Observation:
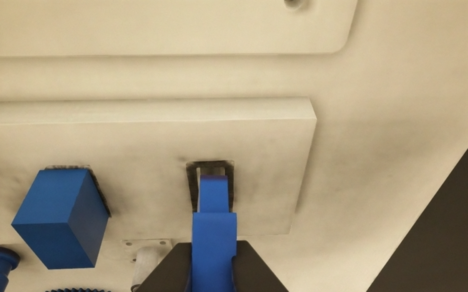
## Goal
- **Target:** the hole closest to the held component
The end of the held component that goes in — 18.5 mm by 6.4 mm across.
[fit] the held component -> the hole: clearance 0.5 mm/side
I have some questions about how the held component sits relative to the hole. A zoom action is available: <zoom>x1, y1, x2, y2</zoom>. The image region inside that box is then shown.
<zoom>120, 82, 330, 292</zoom>
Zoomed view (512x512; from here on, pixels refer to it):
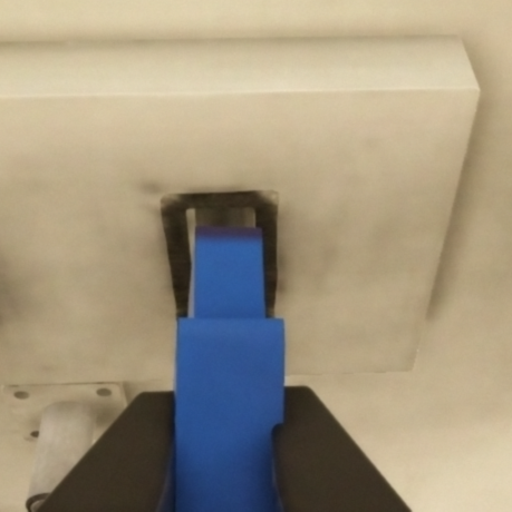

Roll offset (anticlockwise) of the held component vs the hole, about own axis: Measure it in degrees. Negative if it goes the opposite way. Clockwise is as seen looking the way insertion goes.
-6

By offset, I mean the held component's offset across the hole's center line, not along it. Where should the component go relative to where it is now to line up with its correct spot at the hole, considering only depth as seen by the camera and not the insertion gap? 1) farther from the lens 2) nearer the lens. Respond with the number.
1

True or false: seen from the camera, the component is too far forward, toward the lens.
True

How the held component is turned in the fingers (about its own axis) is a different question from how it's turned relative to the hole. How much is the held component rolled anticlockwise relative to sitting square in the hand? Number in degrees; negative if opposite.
-6

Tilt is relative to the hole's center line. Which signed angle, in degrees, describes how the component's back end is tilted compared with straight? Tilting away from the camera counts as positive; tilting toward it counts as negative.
+12°

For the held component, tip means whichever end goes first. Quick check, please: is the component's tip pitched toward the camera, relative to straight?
Yes

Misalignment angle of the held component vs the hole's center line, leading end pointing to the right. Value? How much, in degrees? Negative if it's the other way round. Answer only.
-1

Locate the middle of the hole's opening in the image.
[223, 265]

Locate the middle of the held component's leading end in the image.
[221, 269]

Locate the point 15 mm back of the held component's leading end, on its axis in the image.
[222, 412]

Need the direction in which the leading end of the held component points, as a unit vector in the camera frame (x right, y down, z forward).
[-0.05, -0.83, 0.56]

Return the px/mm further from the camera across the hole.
5.5

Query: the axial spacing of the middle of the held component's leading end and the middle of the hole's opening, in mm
4.2

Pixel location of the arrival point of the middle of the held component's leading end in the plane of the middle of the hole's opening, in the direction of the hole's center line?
[222, 238]

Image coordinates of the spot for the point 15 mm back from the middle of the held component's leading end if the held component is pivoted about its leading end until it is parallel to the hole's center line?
[221, 398]
